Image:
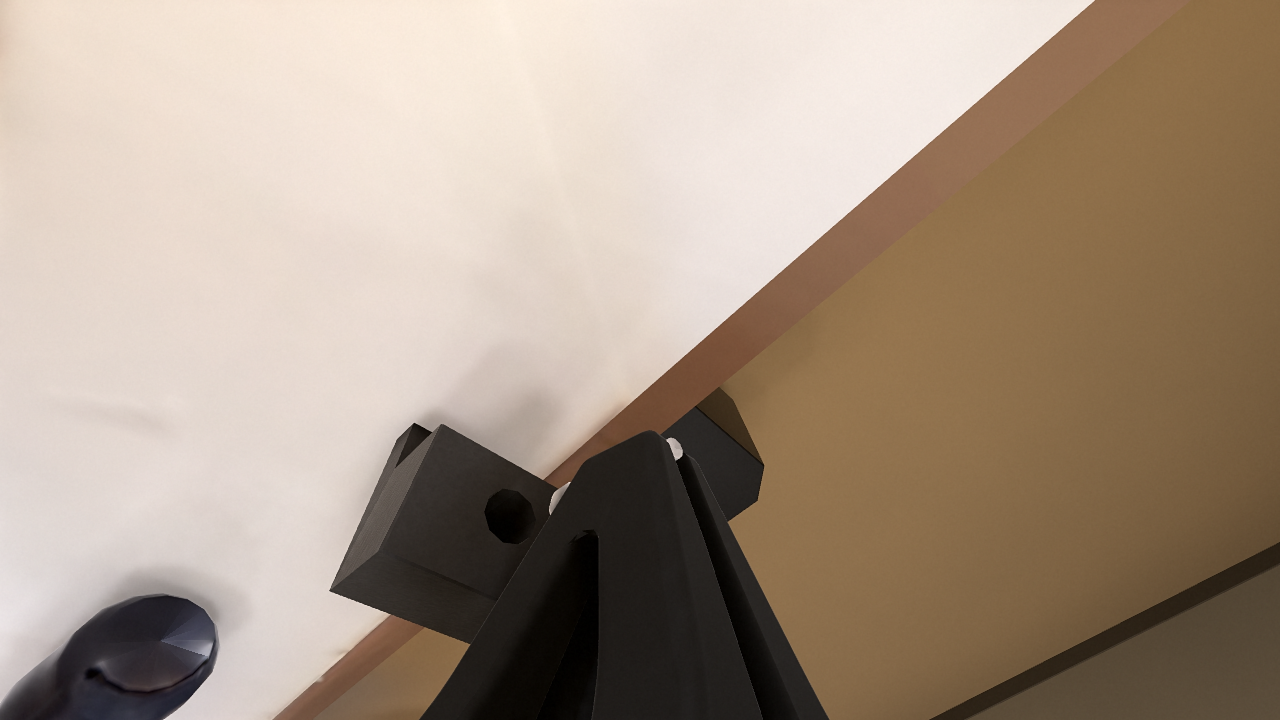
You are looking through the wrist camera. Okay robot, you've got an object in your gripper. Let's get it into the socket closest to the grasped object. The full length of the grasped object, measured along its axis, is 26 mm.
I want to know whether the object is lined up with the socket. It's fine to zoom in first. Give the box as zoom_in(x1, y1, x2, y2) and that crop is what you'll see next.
zoom_in(410, 440, 630, 660)
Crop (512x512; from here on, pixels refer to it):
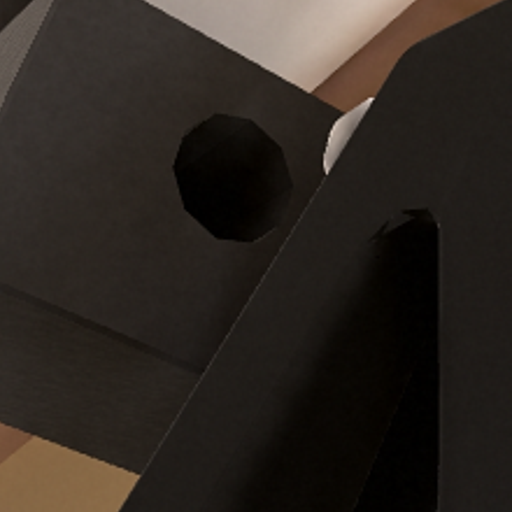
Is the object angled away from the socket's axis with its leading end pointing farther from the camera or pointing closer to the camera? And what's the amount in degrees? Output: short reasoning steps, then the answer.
If it were straight, the object would be seen about 42° from end-on
It's seen about 40° from end-on
Its back end leans 42 - 40 = 2° closer to the camera, so its leading end points farther from the camera
=> Farther, 2 degrees
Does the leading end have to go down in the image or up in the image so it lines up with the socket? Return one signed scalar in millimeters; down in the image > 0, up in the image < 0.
-4.0
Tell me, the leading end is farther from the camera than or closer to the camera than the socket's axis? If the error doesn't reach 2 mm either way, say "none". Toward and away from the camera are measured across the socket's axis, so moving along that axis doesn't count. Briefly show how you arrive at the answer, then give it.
Leading end at (346, 168), socket at (235, 176)
Gap along the axis ≈ 18.1 mm
Pushed straight in, it lands at (209, 253)
Its miss has a component of 60.6 px closer to the camera
Scale that way ≈ 10.76 px/mm
Offset = 60.6 / 10.76 = 5.6 mm
=> Closer
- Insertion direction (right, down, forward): [-0.67, 0.52, 0.52]
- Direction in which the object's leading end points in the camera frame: [-0.67, 0.50, 0.55]
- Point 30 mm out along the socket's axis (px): (469, 18)
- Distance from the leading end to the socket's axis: 6.9 mm
